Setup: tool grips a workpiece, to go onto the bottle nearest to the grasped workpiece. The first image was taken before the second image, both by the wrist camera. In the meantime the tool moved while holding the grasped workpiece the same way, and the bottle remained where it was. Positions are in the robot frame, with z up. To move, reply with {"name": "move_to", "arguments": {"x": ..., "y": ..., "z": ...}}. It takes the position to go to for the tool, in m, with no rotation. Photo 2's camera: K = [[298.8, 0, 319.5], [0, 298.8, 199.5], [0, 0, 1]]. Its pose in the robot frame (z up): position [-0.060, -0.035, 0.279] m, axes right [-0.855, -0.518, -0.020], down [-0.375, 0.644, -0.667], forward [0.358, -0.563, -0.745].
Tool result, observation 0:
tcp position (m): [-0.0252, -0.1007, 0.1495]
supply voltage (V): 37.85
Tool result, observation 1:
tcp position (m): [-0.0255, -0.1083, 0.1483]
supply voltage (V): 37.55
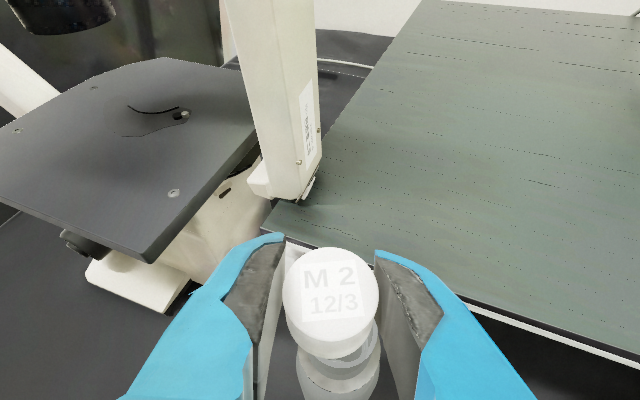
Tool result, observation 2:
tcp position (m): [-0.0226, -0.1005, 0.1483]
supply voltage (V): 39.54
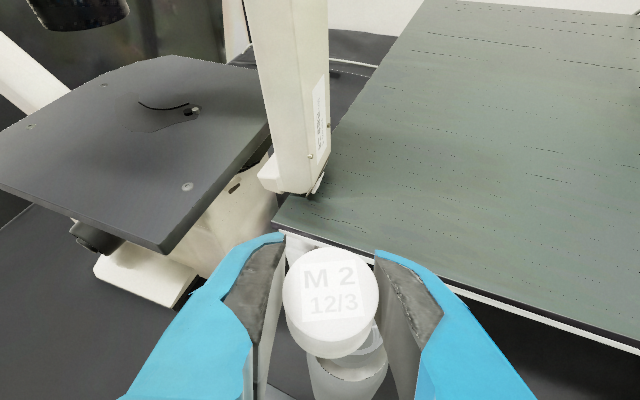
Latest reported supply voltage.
39.54 V
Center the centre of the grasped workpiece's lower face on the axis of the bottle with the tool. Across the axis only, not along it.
{"name": "move_to", "arguments": {"x": -0.0330, "y": -0.1055, "z": 0.1483}}
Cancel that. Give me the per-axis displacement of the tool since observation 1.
[0.0029, 0.0078, 0.0000]
